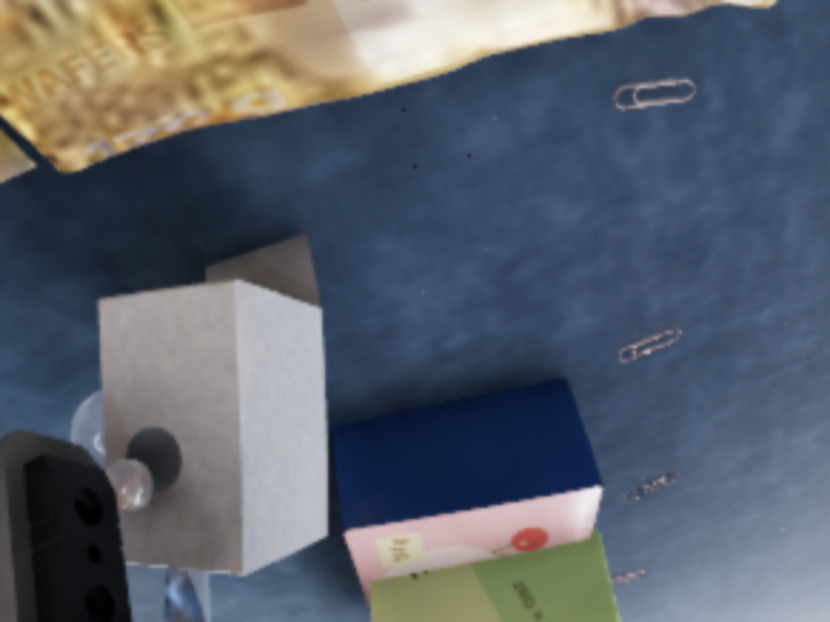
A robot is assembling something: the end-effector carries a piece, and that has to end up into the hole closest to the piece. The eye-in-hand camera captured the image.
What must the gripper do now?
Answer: Swing the piece's rear end 8° toward the bottom of the picture and 6° to the near side, pivoting on its leading end. Shift the piece 5.1 mm toward the top of the picture and 4.1 mm to the near side. Then slide it straight in.
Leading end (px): (134, 485)
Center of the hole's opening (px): (153, 459)
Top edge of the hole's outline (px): (148, 426)
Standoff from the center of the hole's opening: 2.6 mm
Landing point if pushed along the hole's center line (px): (141, 484)
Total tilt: 9°
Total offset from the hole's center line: 6.5 mm
